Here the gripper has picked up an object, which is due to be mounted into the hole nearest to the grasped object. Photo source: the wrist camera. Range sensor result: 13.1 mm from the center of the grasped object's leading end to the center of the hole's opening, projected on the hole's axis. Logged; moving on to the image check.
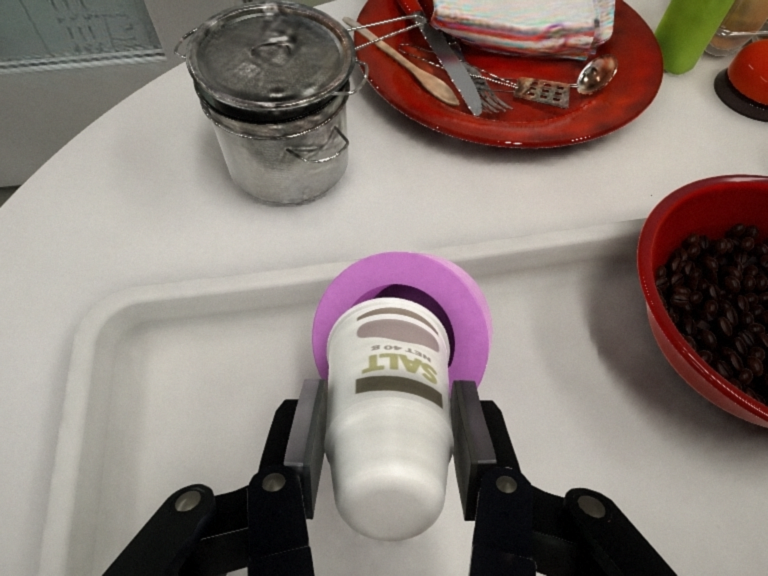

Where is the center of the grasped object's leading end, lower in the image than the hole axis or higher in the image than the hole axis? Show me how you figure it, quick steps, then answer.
Leading end at [388, 350], hole at [396, 342]
Gap along the axis ≈ 13.1 mm
Pushed straight in, it lands at [395, 344]
Its miss has a component of 2.1 px toward the bottom of the picture
Scale that way ≈ 2.48 px/mm
Offset = 2.1 / 2.48 = 0.8 mm
Answer: lower
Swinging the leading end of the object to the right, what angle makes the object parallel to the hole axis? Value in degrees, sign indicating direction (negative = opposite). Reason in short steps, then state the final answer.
Leading end at [388, 350]
50 mm back along its center line: [389, 449]
If it were straight, that would be at [345, 381]
The difference has a component of 37.8 px to the right
At about 3.41 px/mm, that's 37.8 / 3.41 = 11.1 mm
Its back end leans asin(11.1 / 50) = 13° that way, so its leading end points to the left
Answer: 13
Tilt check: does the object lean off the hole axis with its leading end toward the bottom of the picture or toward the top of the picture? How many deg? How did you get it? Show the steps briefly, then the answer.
Leading end at [388, 350]
50 mm back along its center line: [389, 449]
If it were straight, that would be at [345, 381]
The difference has a component of 71.4 px toward the bottom of the picture
At about 3.48 px/mm, that's 71.4 / 3.48 = 20.5 mm
Its back end leans asin(20.5 / 50) = 24° that way, so its leading end points toward the top of the picture
Answer: 24 deg up
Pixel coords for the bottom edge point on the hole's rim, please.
[396, 400]
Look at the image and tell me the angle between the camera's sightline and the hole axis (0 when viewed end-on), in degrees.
16
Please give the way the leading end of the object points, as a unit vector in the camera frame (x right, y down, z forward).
[0.00, -0.46, 0.89]
